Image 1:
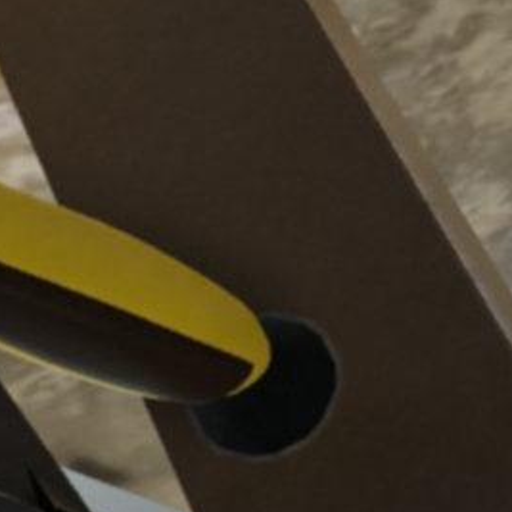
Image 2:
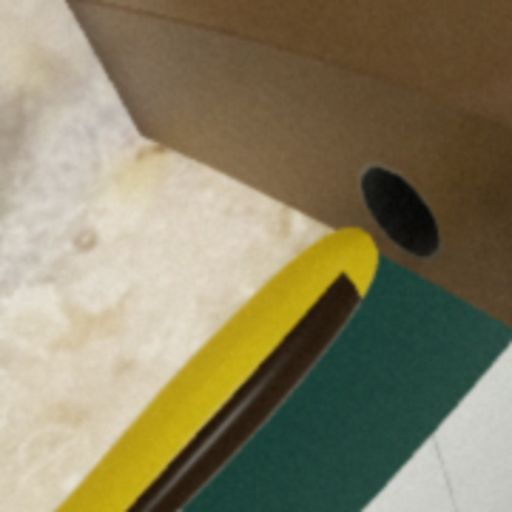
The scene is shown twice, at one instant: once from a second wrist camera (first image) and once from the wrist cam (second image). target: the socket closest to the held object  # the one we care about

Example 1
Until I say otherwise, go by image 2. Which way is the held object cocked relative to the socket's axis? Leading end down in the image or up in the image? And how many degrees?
up, 4 deg
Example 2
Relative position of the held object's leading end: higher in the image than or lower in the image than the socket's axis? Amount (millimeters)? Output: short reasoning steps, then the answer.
Leading end at (367, 239), socket at (399, 213)
Gap along the axis ≈ 5.4 mm
Pushed straight in, it lands at (398, 210)
Its miss has a component of 2.7 px up in the image
Scale that way ≈ 8.89 px/mm
Offset = 2.7 / 8.89 = 0.3 mm
Final answer: higher, 0.3 mm
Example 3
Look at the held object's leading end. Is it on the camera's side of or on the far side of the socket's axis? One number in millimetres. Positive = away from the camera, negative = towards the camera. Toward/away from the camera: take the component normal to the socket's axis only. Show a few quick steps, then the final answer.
Image 2: leading end at (367, 239), socket at (399, 213)
Image 1: leading end at (243, 367), socket at (262, 385)
Let g be the gap along the axis, d the offset away from image 2's camera, and s the offset downward in image 2
s ≈ -0.3 mm
In image 2 it looks 4.6 mm out along the axis: 0.88 g + 0.47 d = 4.6
In image 1 it looks 2.0 mm out along the axis: 0.4 g + 0.85 d - 0.34 s = 2.0
Solving: g = 5.4 mm, d = -0.3 mm
Final answer: -0.3
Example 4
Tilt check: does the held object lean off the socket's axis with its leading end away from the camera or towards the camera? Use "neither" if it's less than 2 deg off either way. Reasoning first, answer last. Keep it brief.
If it were straight, the held object would be seen about 65° from end-on
It's seen about 71° from end-on
Its back end leans 71 - 65 = 6° away from the camera, so its leading end points towards the camera
Final answer: towards
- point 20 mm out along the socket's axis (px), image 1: (173, 324)
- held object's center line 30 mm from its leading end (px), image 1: (45, 283)
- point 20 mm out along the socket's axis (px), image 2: (277, 328)
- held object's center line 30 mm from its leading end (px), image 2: (181, 439)
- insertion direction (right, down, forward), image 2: [0.73, -0.67, 0.12]
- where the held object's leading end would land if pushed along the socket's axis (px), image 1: (265, 382)
